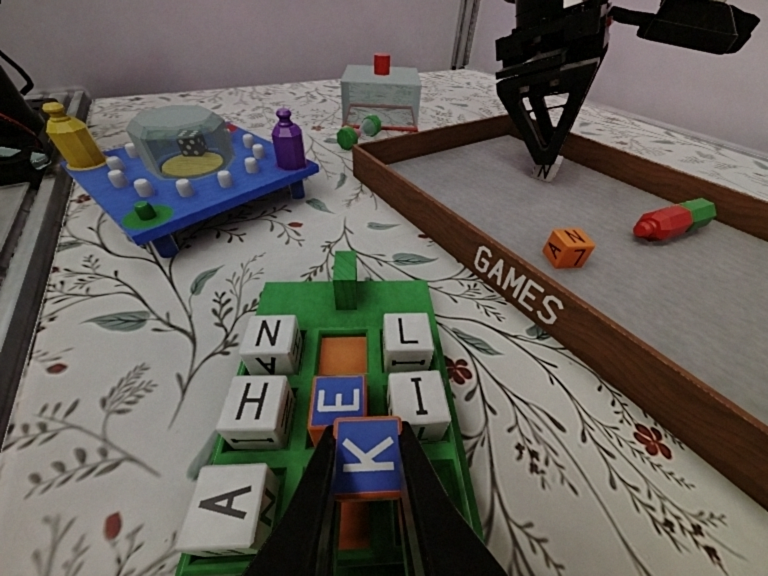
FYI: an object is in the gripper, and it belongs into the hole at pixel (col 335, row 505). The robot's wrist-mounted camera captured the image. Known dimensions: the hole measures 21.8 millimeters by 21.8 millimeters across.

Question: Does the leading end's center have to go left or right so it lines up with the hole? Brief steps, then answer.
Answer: Leading end at x=368, y=464, hole at x=335, y=505
Gap along the axis ≈ 8.7 mm
Pushed straight in, it lands at x=368, y=471
Its miss has a component of 30.2 px right
Scale that way ≈ 2.98 px/mm
Offset = 30.2 / 2.98 = 10.1 mm
Answer: left
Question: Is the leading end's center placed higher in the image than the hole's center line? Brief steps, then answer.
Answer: Leading end at x=368, y=464, hole at x=335, y=505
Gap along the axis ≈ 8.7 mm
Pushed straight in, it lands at x=368, y=471
Its miss has a component of 34.7 px toward the top of the picture
Scale that way ≈ 3.49 px/mm
Offset = 34.7 / 3.49 = 9.9 mm
Answer: yes
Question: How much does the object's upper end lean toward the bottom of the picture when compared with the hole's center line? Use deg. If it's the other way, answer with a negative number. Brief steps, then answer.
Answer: Leading end at x=368, y=464
20 mm back along its center line: x=368, y=453
If it were straight, that would be at x=368, y=443
The difference has a component of 10.0 px toward the bottom of the picture
At about 3.88 px/mm, that's 10.0 / 3.88 = 2.6 mm
Its upper end leans asin(2.6 / 20) = 7° that way, so its leading end points toward the top of the picture
Answer: 7
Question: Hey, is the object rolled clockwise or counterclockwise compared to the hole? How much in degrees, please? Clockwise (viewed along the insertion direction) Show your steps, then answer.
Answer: Across its leading end, its midline runs from x=337, y=465 to x=398, y=462
Matched to the hole, that would run from x=337, y=465 to x=398, y=462
So it's rolled about 0°
Answer: 0°
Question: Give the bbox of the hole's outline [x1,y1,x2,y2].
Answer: [293, 463, 373, 556]
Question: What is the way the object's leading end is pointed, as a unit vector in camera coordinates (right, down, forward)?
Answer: [-0.04, 0.60, 0.80]
